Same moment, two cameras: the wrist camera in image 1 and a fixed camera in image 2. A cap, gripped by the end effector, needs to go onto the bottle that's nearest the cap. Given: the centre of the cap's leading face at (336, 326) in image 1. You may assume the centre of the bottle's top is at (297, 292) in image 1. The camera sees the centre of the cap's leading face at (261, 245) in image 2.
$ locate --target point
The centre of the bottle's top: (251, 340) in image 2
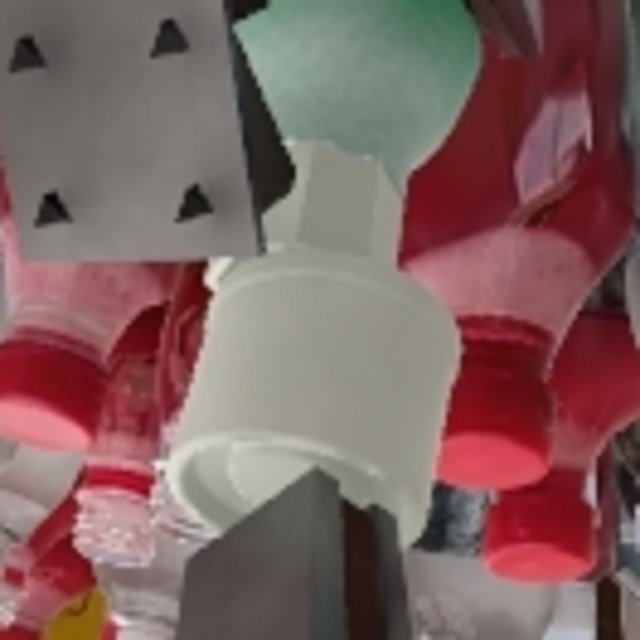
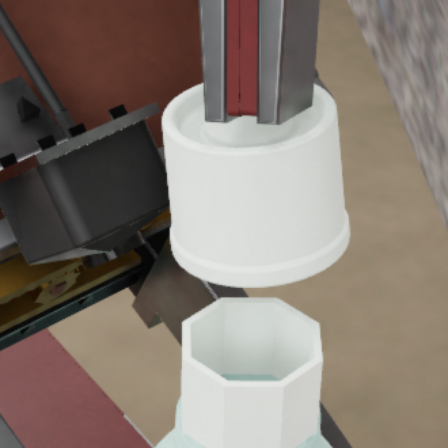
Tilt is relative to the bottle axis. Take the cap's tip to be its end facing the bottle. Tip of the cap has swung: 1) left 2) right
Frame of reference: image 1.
2
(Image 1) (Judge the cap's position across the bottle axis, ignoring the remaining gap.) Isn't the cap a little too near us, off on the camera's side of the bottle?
Yes
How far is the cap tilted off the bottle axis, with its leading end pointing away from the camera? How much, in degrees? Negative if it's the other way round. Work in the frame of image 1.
+8
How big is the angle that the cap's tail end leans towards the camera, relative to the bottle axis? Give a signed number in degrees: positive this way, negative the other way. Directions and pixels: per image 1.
+8
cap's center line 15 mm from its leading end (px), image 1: (312, 425)
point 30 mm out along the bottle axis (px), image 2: (257, 198)
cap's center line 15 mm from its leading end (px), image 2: (254, 169)
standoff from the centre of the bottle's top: 10.7 mm
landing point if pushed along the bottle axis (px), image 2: (259, 293)
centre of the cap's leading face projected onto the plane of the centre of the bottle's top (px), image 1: (347, 254)
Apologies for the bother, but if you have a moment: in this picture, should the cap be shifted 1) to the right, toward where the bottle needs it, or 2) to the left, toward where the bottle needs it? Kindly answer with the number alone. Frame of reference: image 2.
2
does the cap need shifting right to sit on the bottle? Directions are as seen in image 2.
no
